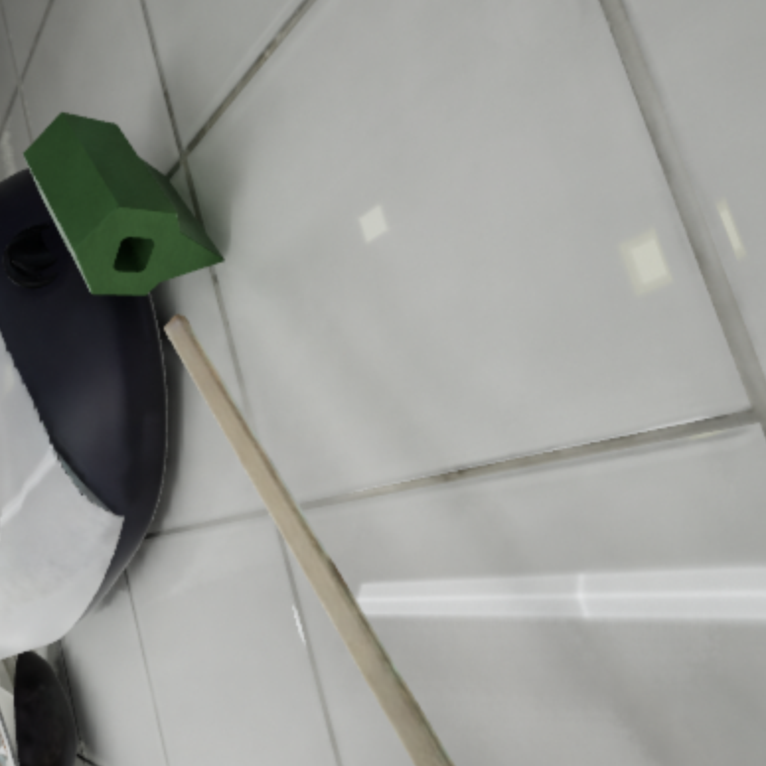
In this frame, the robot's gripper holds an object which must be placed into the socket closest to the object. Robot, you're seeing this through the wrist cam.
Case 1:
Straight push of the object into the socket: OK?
No. Roll the object 22 degrees counterclockwise, as seen from its rear end. Then slide it straight in.

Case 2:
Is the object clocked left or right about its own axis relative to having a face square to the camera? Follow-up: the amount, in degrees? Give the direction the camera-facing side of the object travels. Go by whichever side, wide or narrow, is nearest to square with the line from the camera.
Can't tell exactly from this view: somewhere between 47 degrees left and 18 degrees left. I'd look again from closer, or from another side.

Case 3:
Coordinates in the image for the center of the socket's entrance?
(133, 255)

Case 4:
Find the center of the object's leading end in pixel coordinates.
(175, 323)

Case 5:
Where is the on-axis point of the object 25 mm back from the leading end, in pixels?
(221, 401)

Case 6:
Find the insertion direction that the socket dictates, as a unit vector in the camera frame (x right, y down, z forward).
[-0.49, -0.75, 0.44]

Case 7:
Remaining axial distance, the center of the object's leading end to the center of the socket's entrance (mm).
25.5 mm

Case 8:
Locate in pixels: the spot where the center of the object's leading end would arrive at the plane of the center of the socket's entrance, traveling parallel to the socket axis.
(134, 255)

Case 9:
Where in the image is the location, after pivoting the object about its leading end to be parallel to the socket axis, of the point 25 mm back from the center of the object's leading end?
(222, 402)

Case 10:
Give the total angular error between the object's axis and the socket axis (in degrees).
1
